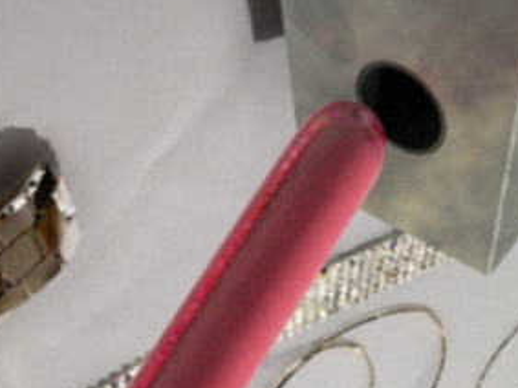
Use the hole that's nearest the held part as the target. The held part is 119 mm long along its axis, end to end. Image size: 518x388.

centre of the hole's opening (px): [399, 109]
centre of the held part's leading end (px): [365, 111]
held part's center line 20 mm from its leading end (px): [284, 236]
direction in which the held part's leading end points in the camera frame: [0.54, -0.82, 0.19]
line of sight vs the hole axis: 55°
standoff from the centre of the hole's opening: 3.8 mm
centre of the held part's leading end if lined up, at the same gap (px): [383, 128]
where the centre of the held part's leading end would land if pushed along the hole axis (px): [381, 93]
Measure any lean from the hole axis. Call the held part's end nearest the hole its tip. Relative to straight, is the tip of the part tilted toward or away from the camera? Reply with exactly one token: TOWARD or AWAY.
TOWARD
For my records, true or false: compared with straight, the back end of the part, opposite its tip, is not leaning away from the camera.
False
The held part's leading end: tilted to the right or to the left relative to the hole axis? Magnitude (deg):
8° left
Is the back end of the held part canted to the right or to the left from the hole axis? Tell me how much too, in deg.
8° right
